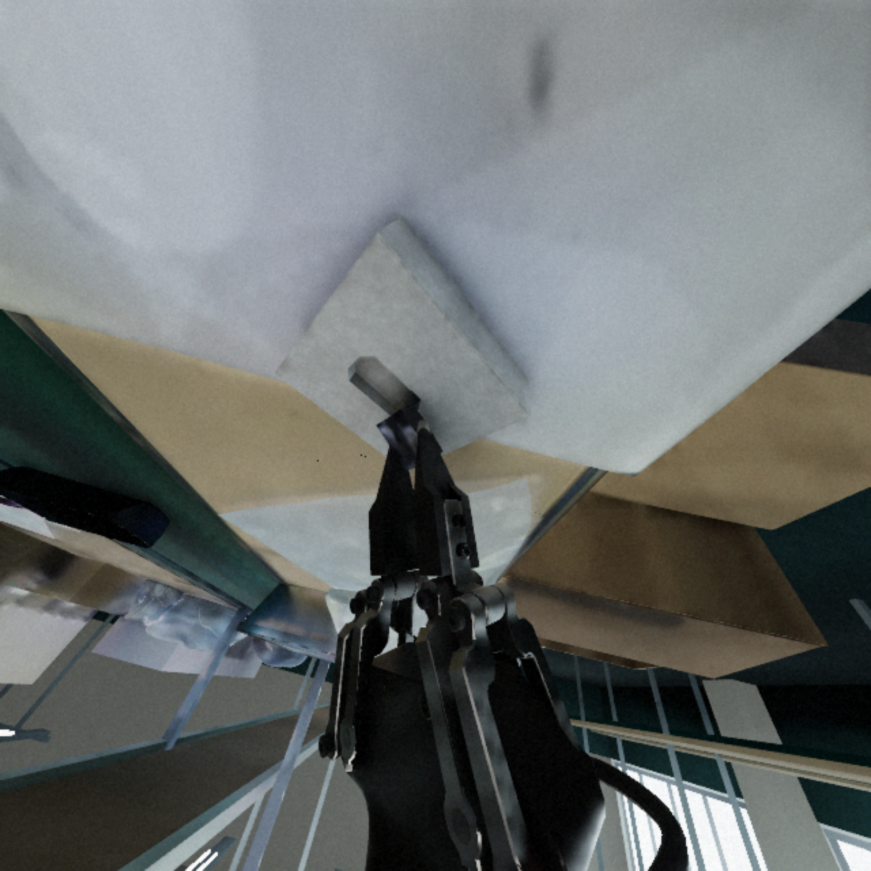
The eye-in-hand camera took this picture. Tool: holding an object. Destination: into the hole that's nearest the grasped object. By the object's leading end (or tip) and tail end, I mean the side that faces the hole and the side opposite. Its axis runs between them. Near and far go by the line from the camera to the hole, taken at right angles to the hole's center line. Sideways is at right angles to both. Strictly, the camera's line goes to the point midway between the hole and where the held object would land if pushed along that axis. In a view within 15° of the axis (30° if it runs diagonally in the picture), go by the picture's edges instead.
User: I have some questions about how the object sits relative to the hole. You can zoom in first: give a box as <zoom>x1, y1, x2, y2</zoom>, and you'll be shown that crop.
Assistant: <zoom>300, 310, 520, 530</zoom>
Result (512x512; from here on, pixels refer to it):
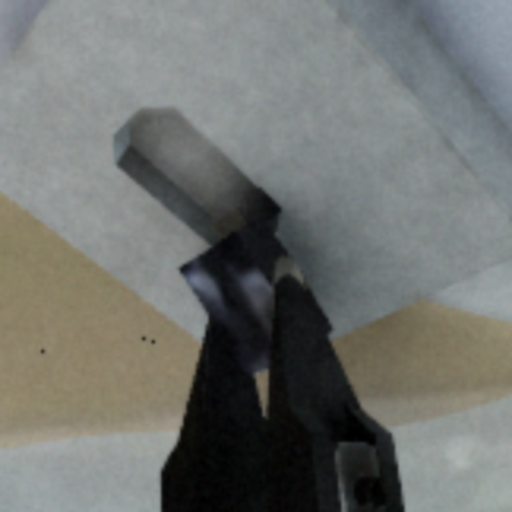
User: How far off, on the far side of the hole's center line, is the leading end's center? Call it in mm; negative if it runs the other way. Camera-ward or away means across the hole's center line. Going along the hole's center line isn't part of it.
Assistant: 9.8
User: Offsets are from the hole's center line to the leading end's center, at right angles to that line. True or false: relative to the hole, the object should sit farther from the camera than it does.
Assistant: False
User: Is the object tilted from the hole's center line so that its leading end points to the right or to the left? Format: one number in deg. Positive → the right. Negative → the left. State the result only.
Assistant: 24
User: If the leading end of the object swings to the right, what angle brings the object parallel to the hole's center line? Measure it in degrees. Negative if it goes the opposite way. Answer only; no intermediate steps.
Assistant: -24
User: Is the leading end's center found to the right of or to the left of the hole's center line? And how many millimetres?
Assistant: right, 22.2 mm
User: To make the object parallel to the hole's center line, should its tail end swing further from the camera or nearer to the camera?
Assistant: further
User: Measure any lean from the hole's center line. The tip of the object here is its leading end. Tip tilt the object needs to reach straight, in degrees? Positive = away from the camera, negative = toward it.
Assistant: -7°
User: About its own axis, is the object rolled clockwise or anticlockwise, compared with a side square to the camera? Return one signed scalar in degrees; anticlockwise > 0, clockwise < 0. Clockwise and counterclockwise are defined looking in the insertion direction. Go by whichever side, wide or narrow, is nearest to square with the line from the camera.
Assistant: -7
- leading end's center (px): (277, 281)
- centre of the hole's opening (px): (197, 186)
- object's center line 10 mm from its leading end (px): (249, 302)
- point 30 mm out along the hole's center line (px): (141, 293)
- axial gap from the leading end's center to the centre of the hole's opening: 6.4 mm
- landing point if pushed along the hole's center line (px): (284, 260)
